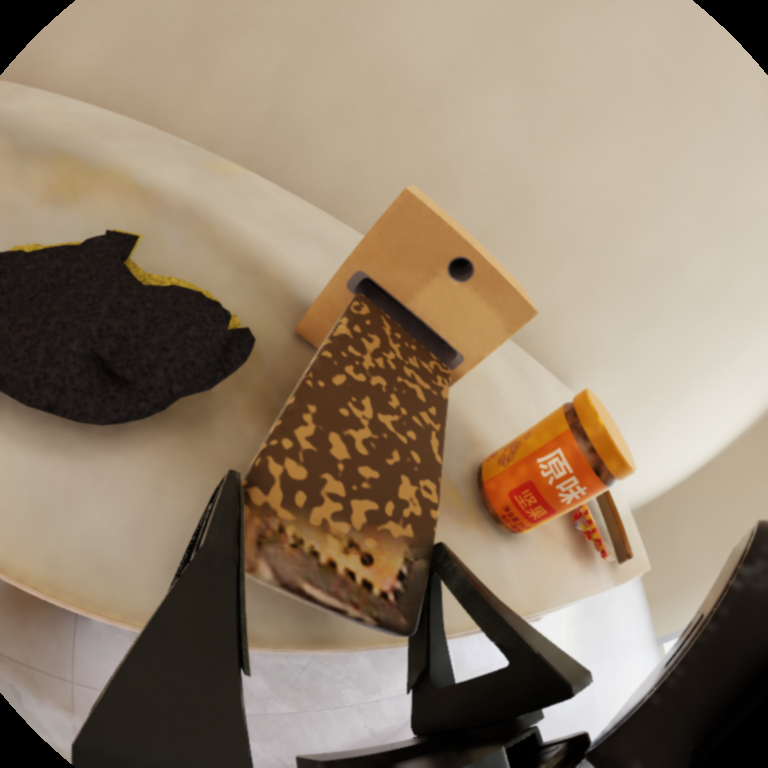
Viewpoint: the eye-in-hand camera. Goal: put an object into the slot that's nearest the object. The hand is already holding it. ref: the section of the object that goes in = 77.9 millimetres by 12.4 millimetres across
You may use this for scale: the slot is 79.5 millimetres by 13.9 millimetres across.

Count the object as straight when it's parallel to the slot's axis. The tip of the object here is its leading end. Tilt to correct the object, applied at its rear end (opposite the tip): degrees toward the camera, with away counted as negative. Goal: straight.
4.4°
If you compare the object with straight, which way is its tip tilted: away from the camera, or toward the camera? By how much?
Toward the camera, 4.4 degrees
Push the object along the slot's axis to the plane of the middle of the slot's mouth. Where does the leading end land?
(405,328)
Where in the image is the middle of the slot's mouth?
(407,322)
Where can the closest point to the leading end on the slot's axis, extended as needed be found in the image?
(405,331)
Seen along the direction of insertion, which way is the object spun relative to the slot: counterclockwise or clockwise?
It's spun clockwise.
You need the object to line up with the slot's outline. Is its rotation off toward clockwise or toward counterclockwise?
It's off toward clockwise.
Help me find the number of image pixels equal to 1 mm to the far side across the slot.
1.4
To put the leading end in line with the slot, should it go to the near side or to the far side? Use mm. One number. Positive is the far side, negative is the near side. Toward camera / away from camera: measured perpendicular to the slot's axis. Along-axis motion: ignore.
-4
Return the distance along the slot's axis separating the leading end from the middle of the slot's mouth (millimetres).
12 mm
